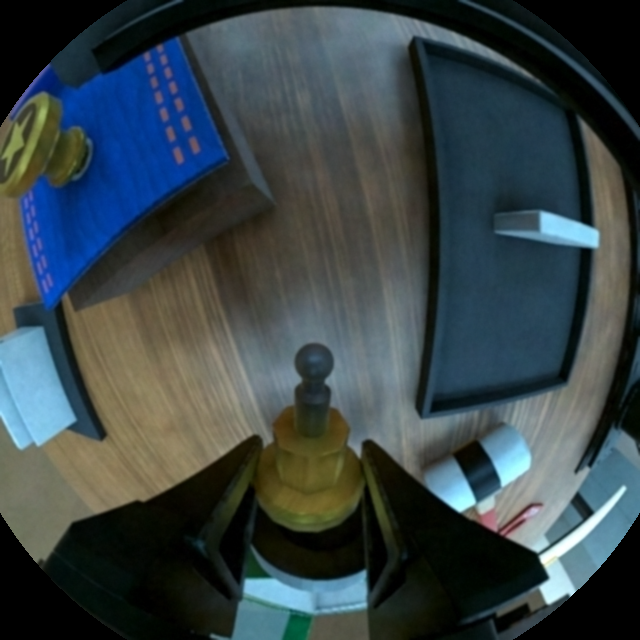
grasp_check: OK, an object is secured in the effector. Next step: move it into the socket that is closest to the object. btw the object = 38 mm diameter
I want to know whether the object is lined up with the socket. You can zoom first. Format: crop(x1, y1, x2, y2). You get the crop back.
crop(100, 270, 460, 630)
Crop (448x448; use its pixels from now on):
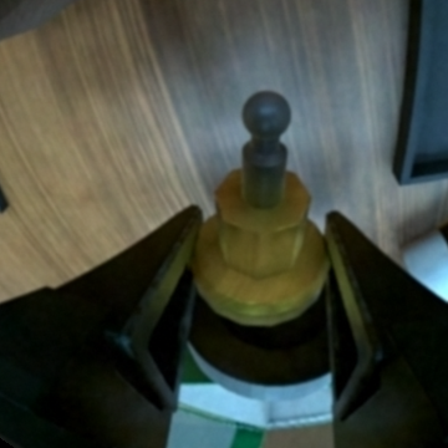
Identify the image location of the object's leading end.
x=259, y=267
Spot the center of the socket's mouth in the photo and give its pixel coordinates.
x=275, y=300
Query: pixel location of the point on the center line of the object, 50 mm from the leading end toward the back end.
x=265, y=139
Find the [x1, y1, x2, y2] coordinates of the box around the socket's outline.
[217, 259, 332, 349]
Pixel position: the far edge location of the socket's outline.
x=276, y=259
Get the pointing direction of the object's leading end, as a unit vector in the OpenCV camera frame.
[-0.05, 0.90, 0.42]
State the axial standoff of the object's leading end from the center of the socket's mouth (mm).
27 mm
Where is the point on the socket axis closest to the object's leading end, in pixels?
x=279, y=257
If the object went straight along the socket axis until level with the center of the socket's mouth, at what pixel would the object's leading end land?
x=258, y=309
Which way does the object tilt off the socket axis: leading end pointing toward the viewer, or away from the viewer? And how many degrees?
away, 8.5 degrees
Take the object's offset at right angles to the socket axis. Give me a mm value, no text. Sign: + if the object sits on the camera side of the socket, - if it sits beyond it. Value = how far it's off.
4
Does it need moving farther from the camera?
Yes.
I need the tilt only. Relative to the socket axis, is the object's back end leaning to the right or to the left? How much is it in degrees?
right, 0.9 degrees
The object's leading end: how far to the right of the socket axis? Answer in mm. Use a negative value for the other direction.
-6
